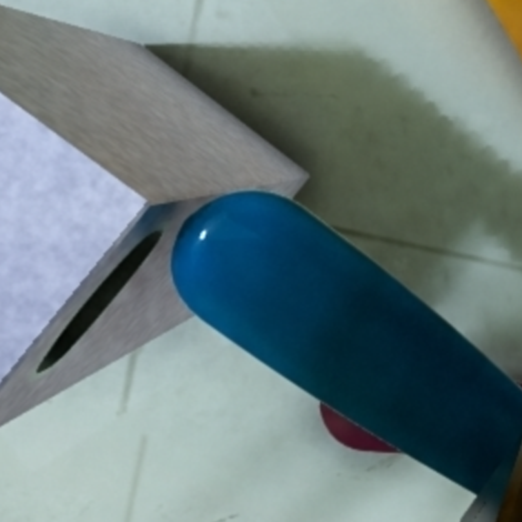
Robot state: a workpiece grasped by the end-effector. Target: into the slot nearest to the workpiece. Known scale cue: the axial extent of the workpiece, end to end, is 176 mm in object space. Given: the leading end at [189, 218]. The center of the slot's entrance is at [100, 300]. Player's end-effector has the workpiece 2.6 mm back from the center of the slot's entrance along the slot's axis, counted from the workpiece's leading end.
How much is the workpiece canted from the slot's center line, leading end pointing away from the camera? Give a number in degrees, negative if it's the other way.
-1

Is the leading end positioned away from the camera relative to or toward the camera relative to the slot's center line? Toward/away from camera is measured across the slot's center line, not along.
Toward

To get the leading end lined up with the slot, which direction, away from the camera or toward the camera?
Away
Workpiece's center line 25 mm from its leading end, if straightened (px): [326, 320]
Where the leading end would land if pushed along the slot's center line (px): [174, 207]
